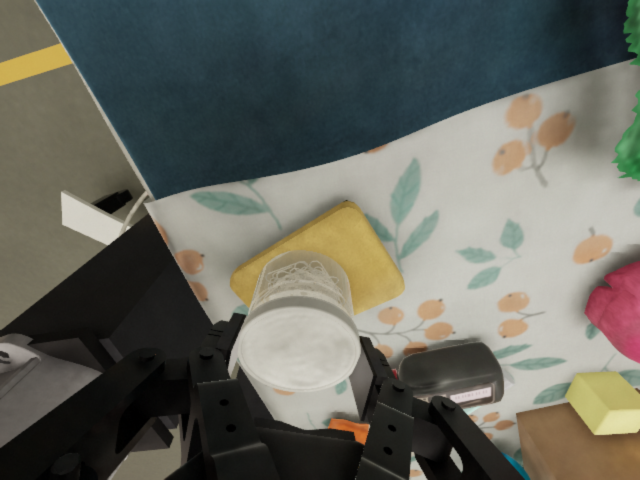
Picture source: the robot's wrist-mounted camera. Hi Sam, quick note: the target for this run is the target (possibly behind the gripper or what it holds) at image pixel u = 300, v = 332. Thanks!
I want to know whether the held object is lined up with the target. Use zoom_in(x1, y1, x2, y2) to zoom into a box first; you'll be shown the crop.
zoom_in(180, 230, 380, 430)
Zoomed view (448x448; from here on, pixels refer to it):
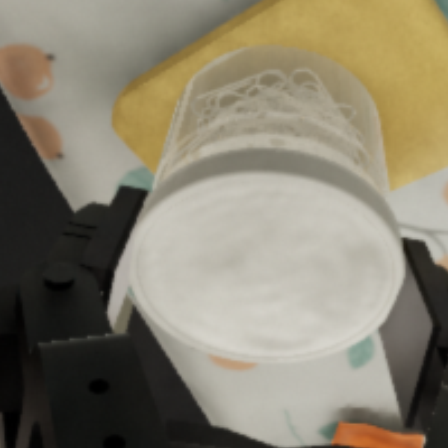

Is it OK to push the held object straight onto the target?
Yes. It's lined up and straight, so push it straight on.
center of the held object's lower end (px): [268, 250]
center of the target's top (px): [269, 228]
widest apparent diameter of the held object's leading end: 267 px
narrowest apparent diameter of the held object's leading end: 188 px
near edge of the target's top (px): [277, 133]
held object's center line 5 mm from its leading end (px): [266, 268]
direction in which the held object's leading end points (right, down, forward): [0.01, -0.49, 0.87]
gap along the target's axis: 6.8 mm
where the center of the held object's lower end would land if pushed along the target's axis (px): [270, 228]
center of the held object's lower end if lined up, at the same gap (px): [267, 251]
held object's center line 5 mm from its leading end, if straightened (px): [267, 268]
